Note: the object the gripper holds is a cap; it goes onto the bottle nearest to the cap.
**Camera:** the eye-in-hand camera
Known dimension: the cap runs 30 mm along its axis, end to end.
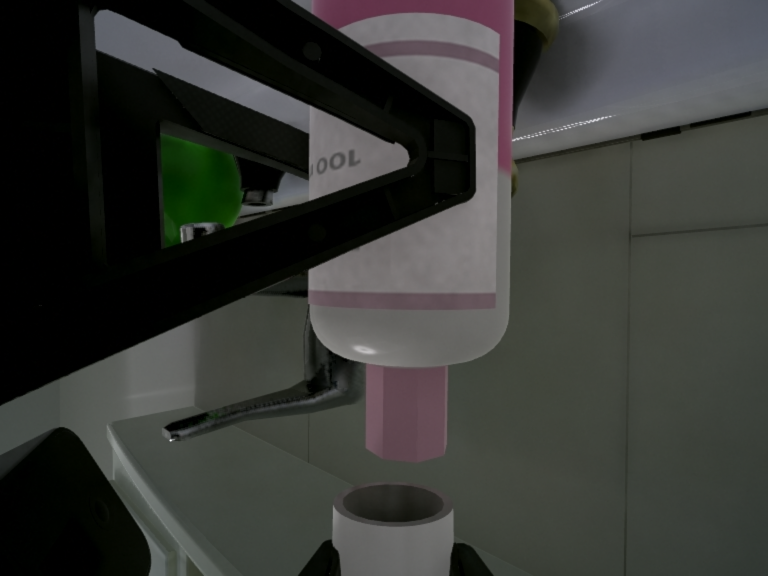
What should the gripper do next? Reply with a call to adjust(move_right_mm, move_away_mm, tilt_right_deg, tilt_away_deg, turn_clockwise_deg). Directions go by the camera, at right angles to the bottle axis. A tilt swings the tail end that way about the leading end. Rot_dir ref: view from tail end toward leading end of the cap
adjust(2.9, 11.8, 0, 7, 0)

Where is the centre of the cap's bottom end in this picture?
(393, 501)

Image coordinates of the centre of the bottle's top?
(407, 445)

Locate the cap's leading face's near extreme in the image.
(391, 526)

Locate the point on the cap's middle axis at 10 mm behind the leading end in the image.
(392, 554)

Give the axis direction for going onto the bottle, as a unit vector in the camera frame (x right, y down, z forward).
[0.01, -1.00, -0.02]

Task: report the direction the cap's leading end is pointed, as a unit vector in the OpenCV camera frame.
[0.01, -0.99, 0.11]

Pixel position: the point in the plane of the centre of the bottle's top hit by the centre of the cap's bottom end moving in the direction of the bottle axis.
(393, 467)

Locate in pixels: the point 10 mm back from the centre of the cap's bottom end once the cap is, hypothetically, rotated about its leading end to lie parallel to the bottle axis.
(392, 551)
